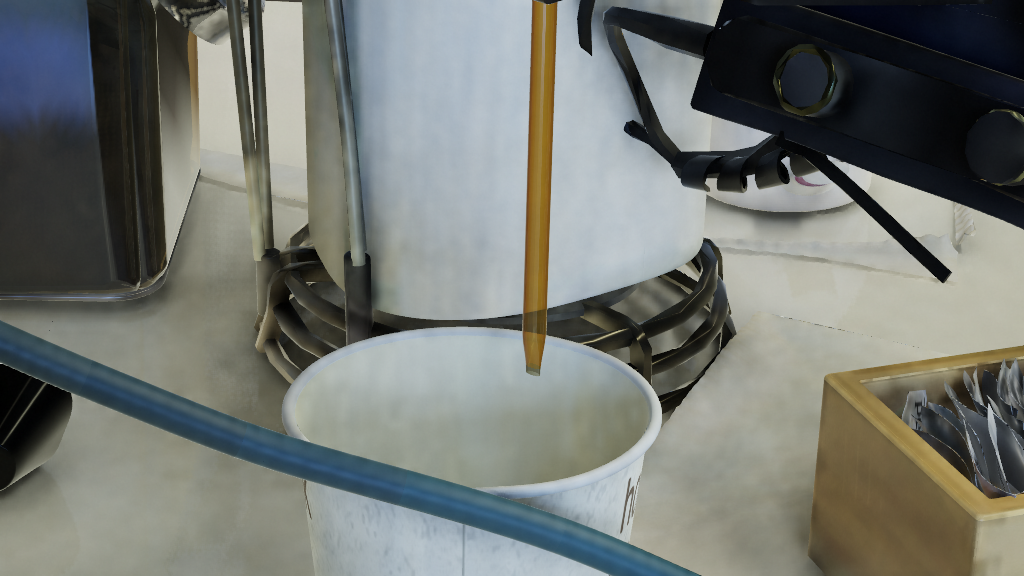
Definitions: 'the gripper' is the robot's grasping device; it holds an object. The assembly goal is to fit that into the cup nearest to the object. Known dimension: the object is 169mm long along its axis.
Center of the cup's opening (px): (472, 404)
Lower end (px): (532, 373)
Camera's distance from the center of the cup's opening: 60.1 cm
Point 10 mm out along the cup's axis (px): (472, 365)
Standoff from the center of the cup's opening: 0.87 cm
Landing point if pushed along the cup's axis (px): (532, 406)
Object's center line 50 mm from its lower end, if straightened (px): (538, 173)
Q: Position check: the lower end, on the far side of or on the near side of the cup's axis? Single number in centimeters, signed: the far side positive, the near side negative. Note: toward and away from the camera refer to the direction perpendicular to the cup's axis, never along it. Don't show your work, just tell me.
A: -0.06
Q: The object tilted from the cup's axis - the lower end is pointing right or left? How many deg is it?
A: Left, 0.1 deg
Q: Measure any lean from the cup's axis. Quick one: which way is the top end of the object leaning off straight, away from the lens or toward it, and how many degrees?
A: Toward the lens, 1.9°
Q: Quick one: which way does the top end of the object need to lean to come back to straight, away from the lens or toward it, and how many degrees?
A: Away from the lens, 1.9°
